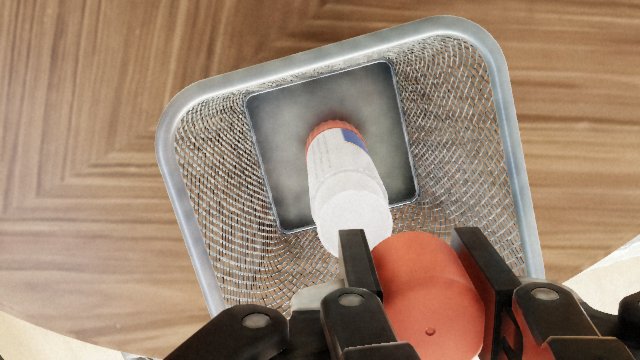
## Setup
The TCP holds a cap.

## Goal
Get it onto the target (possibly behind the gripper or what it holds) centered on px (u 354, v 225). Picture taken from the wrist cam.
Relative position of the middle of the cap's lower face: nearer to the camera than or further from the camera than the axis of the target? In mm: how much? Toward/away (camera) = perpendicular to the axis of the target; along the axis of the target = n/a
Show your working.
Leading end at x=410, y=278, target at x=354, y=225
Gap along the axis ≈ 30.3 mm
Pushed straight on, it lands at x=392, y=235
Its miss has a component of 21.1 px further from the camera
Scale that way ≈ 3.05 px/mm
Offset = 21.1 / 3.05 = 6.9 mm
Final answer: Further, 6.9 mm

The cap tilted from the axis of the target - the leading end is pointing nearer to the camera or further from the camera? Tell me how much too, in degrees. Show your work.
If it were straight, the cap would be seen about 27° from end-on
It's seen about 29° from end-on
Its back end leans 29 - 27 = 2° further from the camera, so its leading end points nearer to the camera
Final answer: Nearer, 2°

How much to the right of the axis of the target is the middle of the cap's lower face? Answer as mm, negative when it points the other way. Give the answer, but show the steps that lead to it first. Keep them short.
Leading end at x=410, y=278, target at x=354, y=225
Gap along the axis ≈ 30.3 mm
Pushed straight on, it lands at x=392, y=235
Its miss has a component of 32.9 px to the right
Scale that way ≈ 3.29 px/mm
Offset = 32.9 / 3.29 = 10.0 mm
Final answer: 10.0

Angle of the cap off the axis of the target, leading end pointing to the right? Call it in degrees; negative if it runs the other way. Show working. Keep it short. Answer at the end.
Leading end at x=410, y=278
20 mm back along its center line: x=425, y=317
If it were straight, that would be at x=426, y=315
The difference has a component of 1.2 px to the left
At about 4.36 px/mm, that's 1.2 / 4.36 = 0.3 mm
Its back end leans asin(0.3 / 20) = 1° that way, so its leading end points to the right
Final answer: 1
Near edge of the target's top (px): x=342, y=191
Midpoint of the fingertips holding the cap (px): x=406, y=262
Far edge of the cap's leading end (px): x=424, y=320
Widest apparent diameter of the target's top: 76 px
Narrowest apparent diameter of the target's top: 70 px
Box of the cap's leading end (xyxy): [359, 230, 461, 323]
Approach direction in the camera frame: [-0.04, -0.28, 0.96]
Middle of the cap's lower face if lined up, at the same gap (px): x=365, y=267
